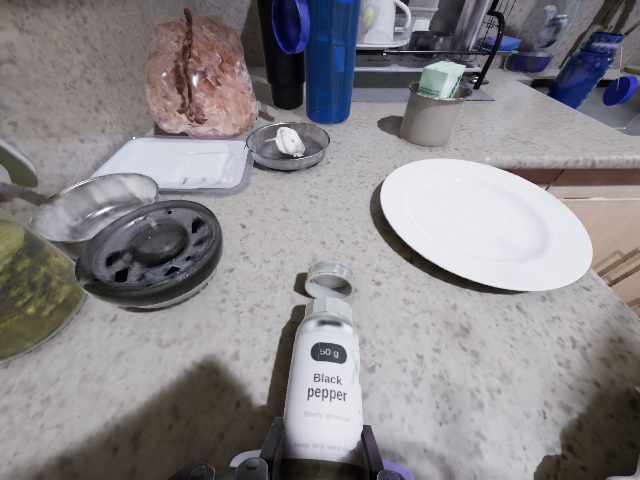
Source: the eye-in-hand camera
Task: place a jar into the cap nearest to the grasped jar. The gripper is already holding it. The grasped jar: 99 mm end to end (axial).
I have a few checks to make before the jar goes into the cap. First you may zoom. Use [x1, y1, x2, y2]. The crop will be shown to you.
[160, 160, 460, 460]
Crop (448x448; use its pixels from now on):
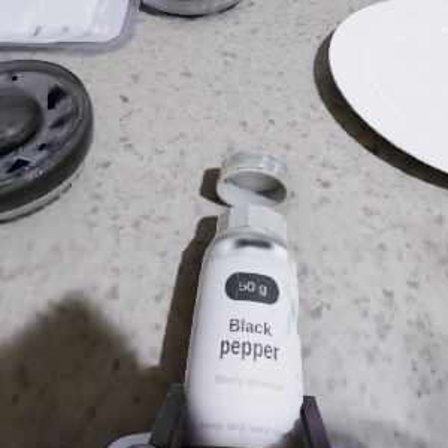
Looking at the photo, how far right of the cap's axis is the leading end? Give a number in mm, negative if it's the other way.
0.4
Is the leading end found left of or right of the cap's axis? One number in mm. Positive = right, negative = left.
0.4
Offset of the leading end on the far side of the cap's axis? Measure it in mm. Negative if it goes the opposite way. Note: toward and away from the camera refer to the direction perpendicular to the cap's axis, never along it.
0.2
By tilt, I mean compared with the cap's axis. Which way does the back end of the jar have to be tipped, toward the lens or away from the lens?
Away from the lens
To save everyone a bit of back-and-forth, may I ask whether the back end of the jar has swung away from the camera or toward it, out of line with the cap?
Toward
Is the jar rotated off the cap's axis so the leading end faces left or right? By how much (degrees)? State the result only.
0.7 degrees left
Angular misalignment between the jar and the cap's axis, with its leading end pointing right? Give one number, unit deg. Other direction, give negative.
-0.7
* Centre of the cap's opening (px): (252, 191)
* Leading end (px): (251, 225)
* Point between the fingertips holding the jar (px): (243, 416)
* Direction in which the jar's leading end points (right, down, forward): [0.07, -0.65, 0.76]
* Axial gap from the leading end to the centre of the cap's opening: 20.8 mm
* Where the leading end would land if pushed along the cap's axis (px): (253, 192)
